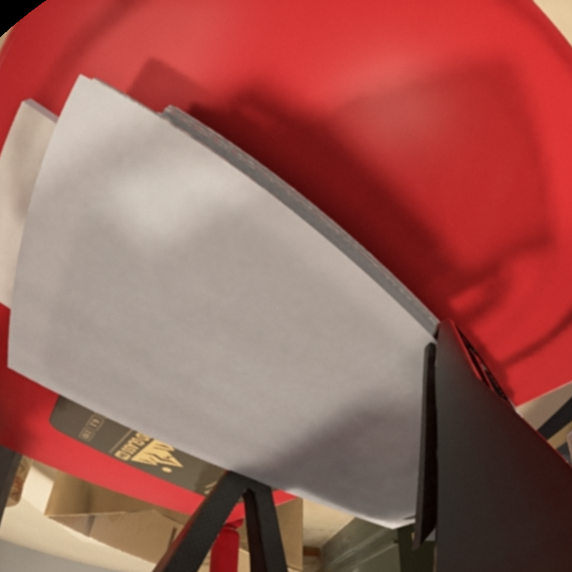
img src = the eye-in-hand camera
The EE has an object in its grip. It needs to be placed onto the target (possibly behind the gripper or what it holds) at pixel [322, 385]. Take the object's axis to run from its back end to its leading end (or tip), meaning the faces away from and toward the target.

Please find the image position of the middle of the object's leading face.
(324, 430)

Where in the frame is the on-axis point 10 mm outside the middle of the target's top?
(322, 408)

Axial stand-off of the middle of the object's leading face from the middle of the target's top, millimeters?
23.9 mm

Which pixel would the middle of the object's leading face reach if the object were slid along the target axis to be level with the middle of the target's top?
(325, 368)

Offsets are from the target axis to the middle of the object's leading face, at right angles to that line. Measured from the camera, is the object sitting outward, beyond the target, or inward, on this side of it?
Inward

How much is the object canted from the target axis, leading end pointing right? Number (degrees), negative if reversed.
1

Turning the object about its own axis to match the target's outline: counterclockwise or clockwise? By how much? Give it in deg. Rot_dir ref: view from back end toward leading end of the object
Counterclockwise, 1 degree

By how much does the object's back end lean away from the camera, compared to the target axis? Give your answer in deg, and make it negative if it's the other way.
0

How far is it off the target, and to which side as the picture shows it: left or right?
0.7 mm to the right

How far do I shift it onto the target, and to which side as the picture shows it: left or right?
0.7 mm to the left
